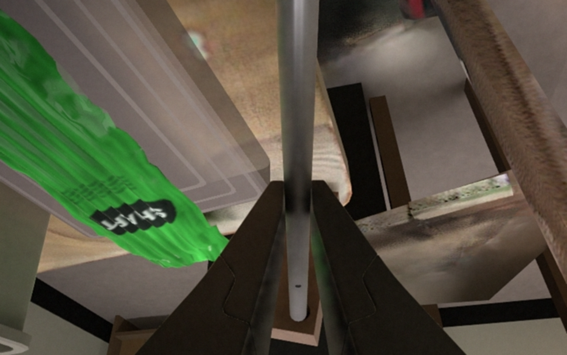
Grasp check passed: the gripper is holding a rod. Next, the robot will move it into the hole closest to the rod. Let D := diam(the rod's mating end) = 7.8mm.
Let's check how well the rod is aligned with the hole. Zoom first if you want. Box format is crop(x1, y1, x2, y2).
crop(250, 255, 350, 355)
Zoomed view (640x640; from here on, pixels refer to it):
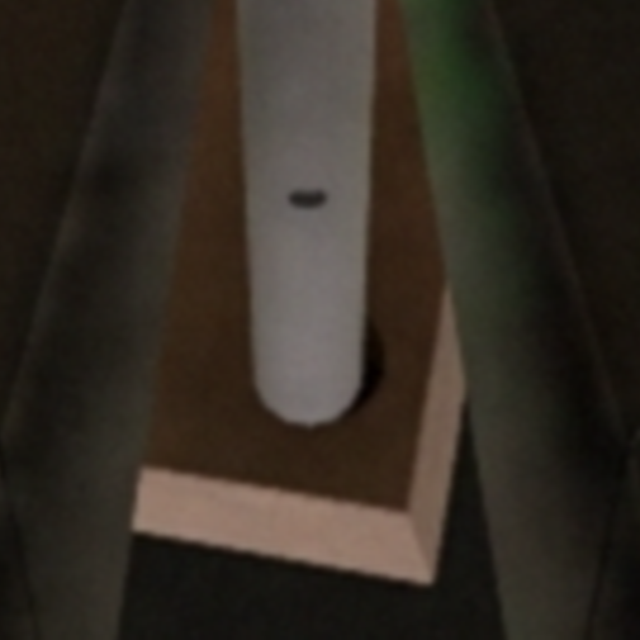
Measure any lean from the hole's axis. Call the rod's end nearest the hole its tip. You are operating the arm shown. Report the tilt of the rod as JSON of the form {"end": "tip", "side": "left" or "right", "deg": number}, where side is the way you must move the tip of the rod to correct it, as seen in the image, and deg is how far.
{"end": "tip", "side": "right", "deg": 8}
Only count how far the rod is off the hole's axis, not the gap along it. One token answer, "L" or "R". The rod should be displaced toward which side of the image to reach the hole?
R
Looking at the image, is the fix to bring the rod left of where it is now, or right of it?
The fix is to bring it right.
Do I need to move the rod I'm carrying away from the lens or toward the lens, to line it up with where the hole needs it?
I need to move it away from the lens.
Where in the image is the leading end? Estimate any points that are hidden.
[307, 375]
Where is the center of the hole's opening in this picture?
[326, 358]
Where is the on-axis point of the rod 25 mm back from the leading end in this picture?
[307, 240]
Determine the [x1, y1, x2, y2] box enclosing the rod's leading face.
[255, 323, 359, 429]
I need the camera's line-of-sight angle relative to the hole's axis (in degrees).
21
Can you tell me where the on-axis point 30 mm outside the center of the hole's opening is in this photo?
[265, 202]
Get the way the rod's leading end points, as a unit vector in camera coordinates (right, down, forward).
[0.03, 0.61, 0.79]
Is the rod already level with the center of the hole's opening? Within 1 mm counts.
No
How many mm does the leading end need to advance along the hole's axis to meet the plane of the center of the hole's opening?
8.4 mm
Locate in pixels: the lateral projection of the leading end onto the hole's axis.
[310, 318]
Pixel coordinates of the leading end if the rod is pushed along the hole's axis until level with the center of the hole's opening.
[323, 414]
